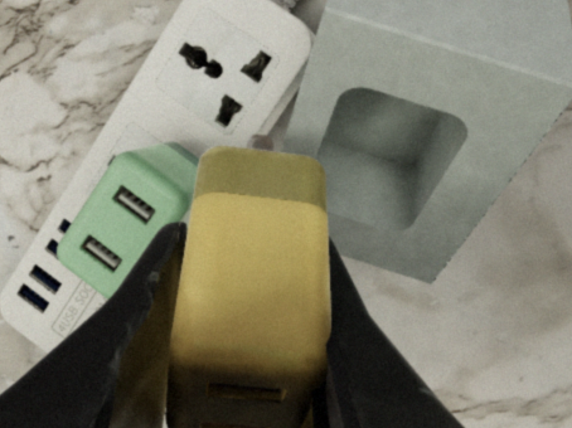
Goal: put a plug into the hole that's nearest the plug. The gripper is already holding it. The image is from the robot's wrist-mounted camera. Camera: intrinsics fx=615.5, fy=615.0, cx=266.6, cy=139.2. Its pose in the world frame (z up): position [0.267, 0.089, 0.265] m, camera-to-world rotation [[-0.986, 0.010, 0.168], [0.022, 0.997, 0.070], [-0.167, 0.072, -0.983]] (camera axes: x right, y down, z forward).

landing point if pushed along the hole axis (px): (262, 140)
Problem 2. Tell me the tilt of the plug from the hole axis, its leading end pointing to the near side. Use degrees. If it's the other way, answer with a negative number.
0
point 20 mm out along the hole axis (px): (367, 230)
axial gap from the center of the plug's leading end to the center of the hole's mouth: 4.9 mm
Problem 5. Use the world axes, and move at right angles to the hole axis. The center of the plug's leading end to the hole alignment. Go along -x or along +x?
-x
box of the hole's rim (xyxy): [298, 80, 477, 236]
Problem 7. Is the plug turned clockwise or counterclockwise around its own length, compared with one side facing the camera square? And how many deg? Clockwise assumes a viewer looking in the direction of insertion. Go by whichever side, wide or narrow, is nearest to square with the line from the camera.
clockwise, 5 deg
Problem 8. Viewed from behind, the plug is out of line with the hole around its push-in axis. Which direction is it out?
Counterclockwise
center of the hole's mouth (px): (378, 166)
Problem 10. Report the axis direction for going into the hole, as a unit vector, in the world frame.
[-0.13, -0.62, -0.77]
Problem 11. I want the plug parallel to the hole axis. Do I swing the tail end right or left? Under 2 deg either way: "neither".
left
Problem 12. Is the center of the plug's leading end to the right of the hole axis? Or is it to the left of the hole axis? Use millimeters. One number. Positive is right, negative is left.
-29.4
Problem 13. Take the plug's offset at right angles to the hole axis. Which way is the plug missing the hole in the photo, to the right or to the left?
It's missing it to the left.
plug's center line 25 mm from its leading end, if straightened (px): (228, 233)
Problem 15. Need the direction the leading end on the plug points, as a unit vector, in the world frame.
[0.07, -0.67, -0.74]
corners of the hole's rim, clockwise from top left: (344, 80), (477, 122), (405, 236), (298, 202)
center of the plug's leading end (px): (257, 153)
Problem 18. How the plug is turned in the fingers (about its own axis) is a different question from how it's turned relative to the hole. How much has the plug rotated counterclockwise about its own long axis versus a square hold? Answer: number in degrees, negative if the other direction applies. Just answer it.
-6
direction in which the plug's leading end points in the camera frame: [0.04, -0.72, 0.69]
